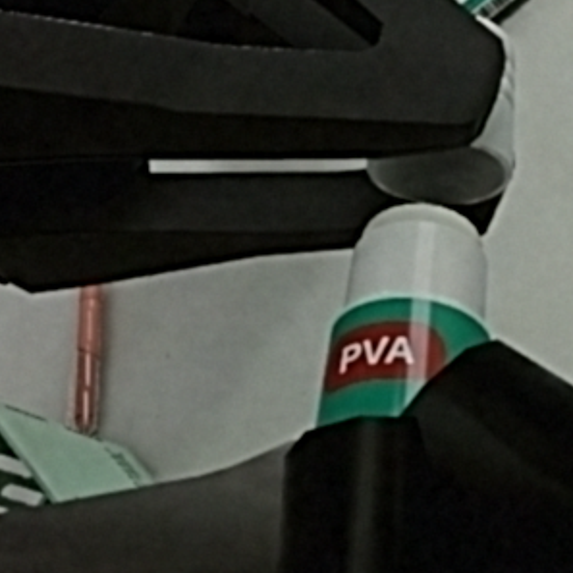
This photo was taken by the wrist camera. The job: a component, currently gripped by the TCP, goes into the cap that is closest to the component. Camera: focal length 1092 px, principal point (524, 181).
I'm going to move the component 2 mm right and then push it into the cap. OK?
No. Tilt the component's tail end 2.0° right and 14.4° farther from the camera, pivoting on its leading end. Then make that move, and guide it straight in.
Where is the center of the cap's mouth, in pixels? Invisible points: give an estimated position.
(440, 173)
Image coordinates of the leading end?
(422, 240)
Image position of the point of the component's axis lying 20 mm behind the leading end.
(408, 372)
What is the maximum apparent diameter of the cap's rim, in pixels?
133 px
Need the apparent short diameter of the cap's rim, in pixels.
62 px
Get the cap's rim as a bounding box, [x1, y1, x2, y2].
[373, 140, 506, 203]
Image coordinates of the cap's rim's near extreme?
(442, 140)
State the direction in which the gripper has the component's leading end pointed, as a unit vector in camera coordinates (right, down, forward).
[0.02, -0.74, 0.68]
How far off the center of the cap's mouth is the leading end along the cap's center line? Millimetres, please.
10 mm
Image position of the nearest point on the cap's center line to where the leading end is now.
(436, 240)
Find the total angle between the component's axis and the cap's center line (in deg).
14.5°
